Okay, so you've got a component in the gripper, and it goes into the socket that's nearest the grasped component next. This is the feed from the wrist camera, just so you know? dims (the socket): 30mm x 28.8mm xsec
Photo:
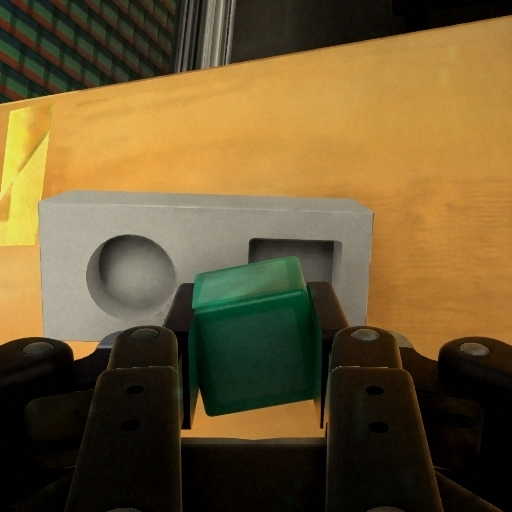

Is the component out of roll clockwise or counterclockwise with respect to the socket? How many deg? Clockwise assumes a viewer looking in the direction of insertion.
Counterclockwise, 13°
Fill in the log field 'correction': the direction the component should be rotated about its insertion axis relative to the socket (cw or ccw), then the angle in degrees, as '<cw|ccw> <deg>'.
cw 13
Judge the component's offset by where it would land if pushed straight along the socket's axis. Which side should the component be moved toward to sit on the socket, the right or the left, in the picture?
right
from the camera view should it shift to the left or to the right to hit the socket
to the right
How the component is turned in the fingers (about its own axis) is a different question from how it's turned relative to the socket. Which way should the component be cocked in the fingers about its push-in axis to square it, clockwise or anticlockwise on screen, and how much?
clockwise, 11°
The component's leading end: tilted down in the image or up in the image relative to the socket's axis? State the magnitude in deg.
Up, 4°
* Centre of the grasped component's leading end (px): (254, 310)
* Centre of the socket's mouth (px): (293, 283)
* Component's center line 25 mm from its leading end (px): (254, 348)
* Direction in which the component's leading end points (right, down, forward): [0.00, -0.27, 0.96]
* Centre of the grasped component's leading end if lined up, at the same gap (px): (303, 310)
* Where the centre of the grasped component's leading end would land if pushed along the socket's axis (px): (253, 283)
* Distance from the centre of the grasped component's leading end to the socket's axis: 13.2 mm
